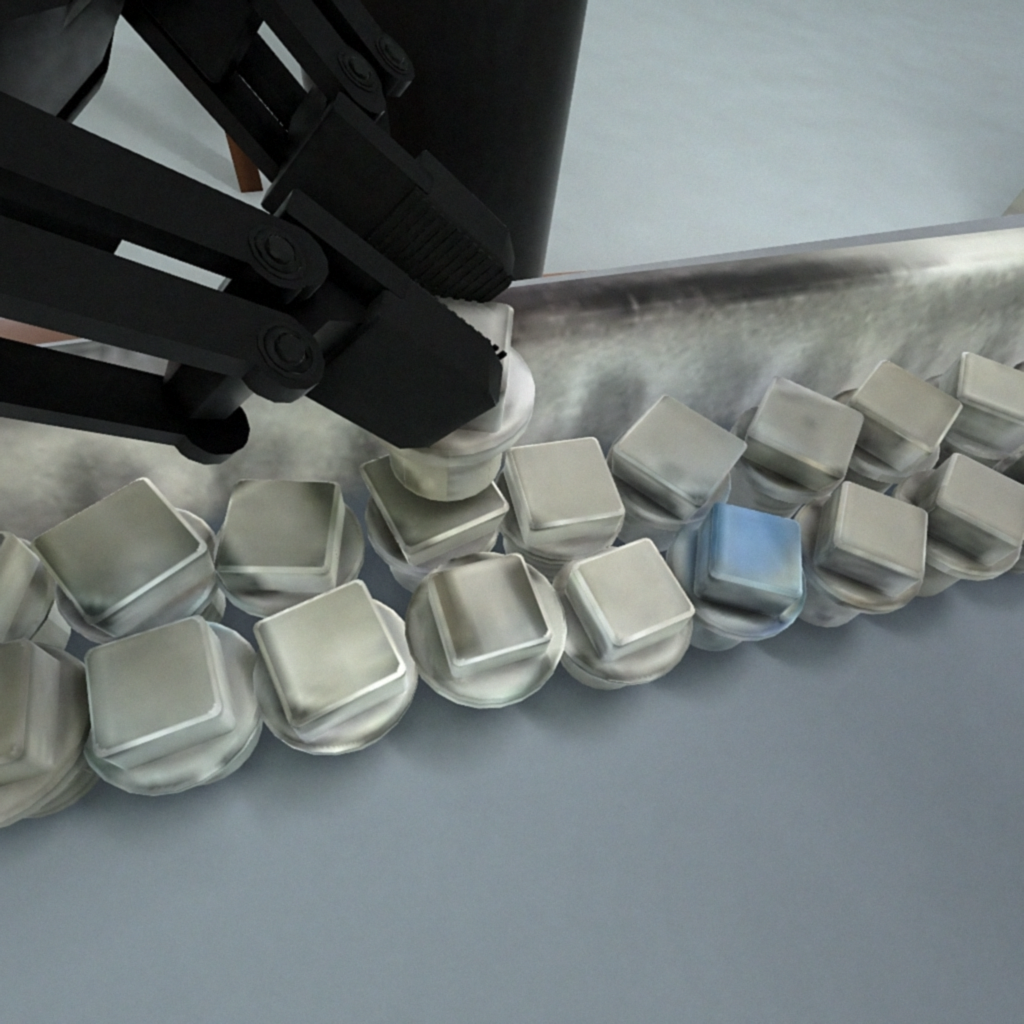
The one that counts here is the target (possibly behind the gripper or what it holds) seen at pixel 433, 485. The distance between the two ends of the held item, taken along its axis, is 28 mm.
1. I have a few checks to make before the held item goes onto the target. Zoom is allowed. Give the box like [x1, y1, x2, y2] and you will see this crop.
[230, 290, 570, 630]
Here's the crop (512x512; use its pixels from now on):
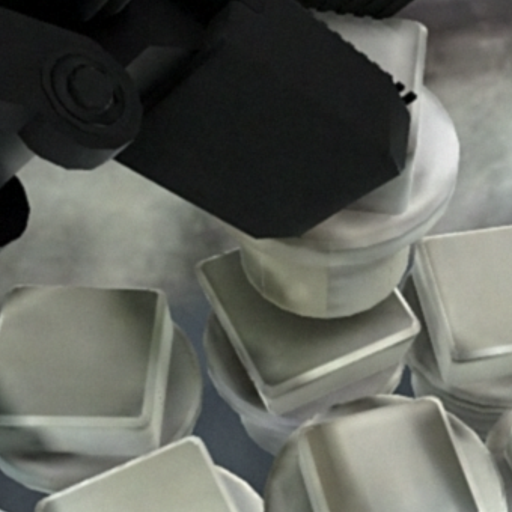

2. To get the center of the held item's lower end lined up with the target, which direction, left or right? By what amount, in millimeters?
2.1 mm left

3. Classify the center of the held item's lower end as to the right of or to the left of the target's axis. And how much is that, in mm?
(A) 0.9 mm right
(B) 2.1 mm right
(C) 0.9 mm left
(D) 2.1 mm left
B

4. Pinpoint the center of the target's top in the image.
x=306, y=293

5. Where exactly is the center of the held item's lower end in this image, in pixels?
x=324, y=252

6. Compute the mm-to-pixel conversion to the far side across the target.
6.9

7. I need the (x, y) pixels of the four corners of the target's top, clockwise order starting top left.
x=189, y=260, x=344, y=202, x=426, y=327, x=263, y=397

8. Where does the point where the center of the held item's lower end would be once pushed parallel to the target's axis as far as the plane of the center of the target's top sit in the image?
x=324, y=277

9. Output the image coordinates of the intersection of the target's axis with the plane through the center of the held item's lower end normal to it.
x=306, y=269

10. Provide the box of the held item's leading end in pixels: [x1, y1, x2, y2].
[240, 188, 408, 323]

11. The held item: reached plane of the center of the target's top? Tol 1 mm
No

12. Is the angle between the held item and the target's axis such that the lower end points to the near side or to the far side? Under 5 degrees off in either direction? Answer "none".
none

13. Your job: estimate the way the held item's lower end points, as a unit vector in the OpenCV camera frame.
[-0.10, 0.53, 0.84]

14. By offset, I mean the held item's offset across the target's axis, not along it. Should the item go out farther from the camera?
No

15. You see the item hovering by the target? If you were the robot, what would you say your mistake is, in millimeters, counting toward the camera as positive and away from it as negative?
-2.4 mm
